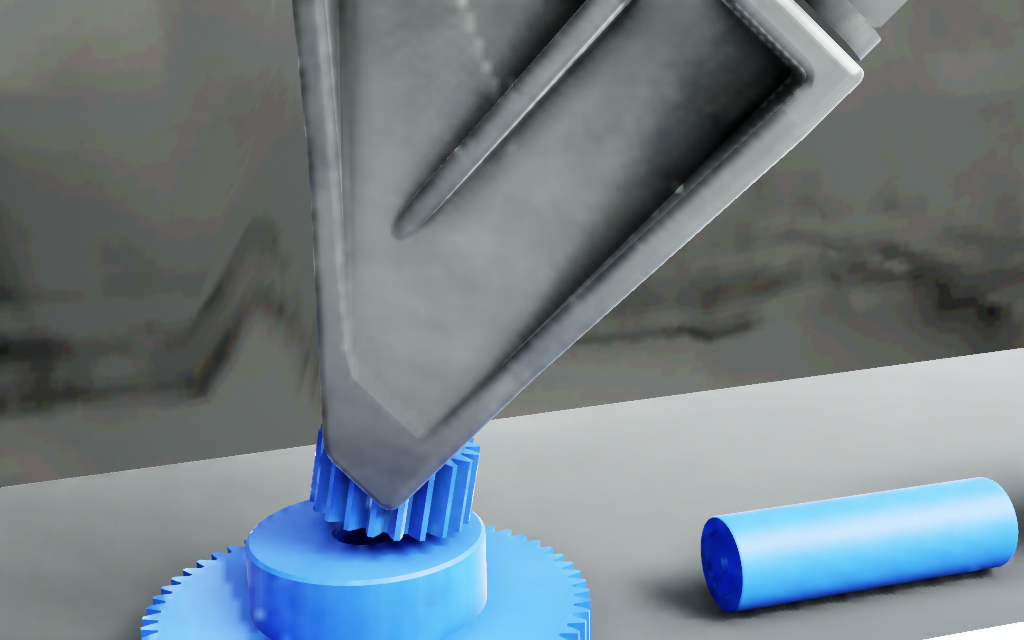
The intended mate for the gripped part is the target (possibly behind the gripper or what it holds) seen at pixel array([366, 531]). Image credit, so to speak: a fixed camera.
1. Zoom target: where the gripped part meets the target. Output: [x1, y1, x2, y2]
[60, 50, 650, 640]
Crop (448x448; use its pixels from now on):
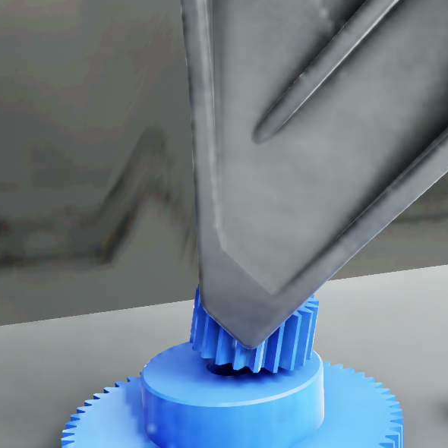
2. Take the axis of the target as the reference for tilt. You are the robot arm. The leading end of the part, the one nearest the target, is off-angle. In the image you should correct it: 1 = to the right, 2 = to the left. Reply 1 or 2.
1
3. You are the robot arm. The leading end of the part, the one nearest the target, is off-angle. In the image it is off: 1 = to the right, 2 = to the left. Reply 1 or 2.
2
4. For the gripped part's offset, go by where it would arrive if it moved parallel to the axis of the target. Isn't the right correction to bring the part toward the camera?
No
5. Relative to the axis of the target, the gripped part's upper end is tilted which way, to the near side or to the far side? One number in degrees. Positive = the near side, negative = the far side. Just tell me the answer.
2
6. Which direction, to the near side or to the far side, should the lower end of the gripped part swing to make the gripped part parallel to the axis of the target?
Near side
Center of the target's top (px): (232, 365)
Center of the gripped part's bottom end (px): (250, 346)
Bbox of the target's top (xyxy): [140, 333, 322, 404]
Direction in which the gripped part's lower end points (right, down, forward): [-0.16, 0.96, 0.23]
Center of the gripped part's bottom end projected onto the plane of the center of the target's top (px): (251, 366)
